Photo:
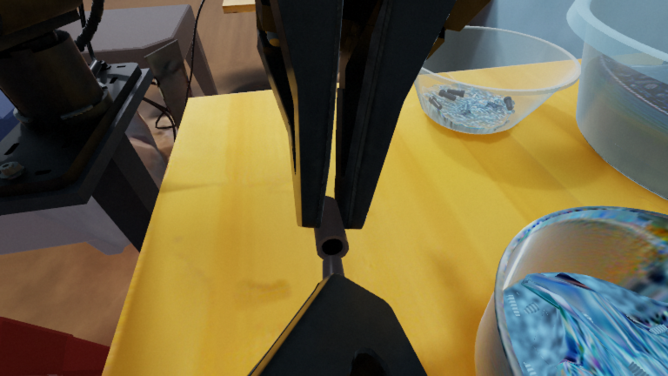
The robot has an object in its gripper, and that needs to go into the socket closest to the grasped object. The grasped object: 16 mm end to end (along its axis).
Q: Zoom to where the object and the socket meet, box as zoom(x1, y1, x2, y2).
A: zoom(280, 200, 380, 300)
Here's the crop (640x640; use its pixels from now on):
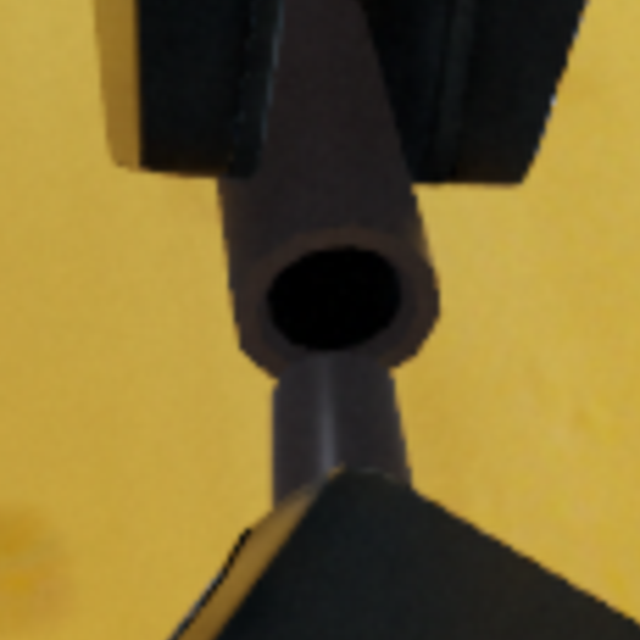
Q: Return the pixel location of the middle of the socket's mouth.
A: (338, 308)
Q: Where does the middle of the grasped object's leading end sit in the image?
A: (333, 393)
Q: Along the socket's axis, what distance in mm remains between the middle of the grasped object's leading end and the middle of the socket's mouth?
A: 7.7 mm
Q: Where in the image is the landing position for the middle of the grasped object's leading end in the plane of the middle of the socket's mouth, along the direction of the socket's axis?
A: (313, 256)
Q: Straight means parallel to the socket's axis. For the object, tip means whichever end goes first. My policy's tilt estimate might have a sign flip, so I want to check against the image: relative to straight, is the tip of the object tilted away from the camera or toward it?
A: The tip is tilted toward the camera.
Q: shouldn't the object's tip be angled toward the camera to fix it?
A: no
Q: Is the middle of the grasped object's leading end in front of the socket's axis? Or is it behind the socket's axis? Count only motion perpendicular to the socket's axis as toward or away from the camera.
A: in front
